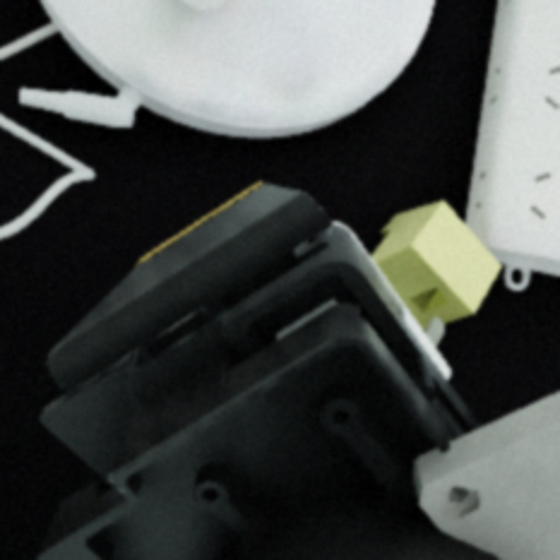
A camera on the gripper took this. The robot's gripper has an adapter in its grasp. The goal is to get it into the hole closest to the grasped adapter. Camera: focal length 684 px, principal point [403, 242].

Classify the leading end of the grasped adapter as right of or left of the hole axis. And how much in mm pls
right, 3.2 mm
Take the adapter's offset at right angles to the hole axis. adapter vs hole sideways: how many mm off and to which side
3.2 mm, right
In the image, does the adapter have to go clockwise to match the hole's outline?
No.
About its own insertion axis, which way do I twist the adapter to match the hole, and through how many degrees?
Counterclockwise, through 12 degrees.
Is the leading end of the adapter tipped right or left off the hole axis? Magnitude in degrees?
left, 2 deg
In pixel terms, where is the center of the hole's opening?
[429, 300]
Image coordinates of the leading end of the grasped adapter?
[425, 324]
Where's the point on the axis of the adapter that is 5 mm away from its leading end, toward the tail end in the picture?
[419, 334]
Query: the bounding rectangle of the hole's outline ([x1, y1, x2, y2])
[409, 287, 450, 312]
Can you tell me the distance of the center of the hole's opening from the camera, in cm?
24.0 cm
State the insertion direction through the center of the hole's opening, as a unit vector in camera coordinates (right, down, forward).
[0.47, -0.63, 0.62]
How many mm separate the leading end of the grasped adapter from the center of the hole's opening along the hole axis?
9.3 mm
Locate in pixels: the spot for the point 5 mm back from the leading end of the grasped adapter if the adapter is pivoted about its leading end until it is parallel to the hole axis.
[418, 334]
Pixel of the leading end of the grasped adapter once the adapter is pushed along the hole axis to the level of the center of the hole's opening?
[437, 305]
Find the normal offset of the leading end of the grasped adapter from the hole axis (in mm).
3.2 mm
